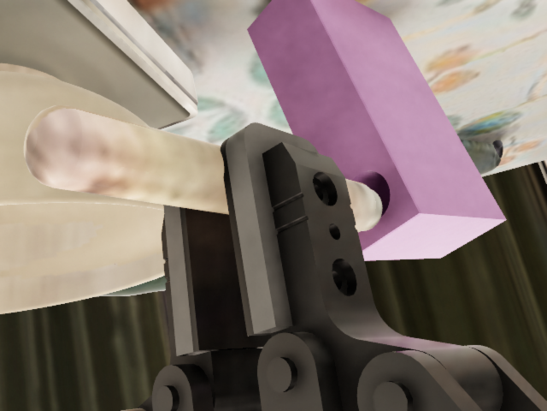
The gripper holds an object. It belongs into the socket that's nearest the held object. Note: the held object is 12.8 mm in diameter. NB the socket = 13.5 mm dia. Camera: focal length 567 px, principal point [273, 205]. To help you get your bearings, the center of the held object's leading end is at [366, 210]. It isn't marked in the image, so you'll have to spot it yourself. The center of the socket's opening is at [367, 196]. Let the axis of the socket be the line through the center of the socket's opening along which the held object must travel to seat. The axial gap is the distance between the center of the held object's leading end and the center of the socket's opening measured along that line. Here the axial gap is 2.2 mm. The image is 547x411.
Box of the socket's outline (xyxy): [347, 170, 389, 222]
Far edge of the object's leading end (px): [349, 208]
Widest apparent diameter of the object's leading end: 43 px
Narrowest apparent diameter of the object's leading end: 35 px
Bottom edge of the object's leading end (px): [363, 231]
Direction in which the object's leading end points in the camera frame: [0.69, 0.12, 0.72]
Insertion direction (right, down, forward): [0.70, 0.05, 0.71]
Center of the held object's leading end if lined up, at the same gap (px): [363, 196]
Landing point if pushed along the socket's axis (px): [371, 210]
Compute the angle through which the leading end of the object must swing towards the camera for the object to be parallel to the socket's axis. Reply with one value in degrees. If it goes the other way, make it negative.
0.4
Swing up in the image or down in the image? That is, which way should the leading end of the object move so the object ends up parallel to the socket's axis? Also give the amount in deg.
Up, 4.4°
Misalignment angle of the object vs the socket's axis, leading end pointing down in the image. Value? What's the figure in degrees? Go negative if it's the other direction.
4.4
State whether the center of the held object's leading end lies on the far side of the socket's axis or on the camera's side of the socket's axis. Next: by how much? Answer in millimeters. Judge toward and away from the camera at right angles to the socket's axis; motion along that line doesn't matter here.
Camera's side, 1.4 mm
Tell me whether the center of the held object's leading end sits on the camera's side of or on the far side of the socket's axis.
Camera's side
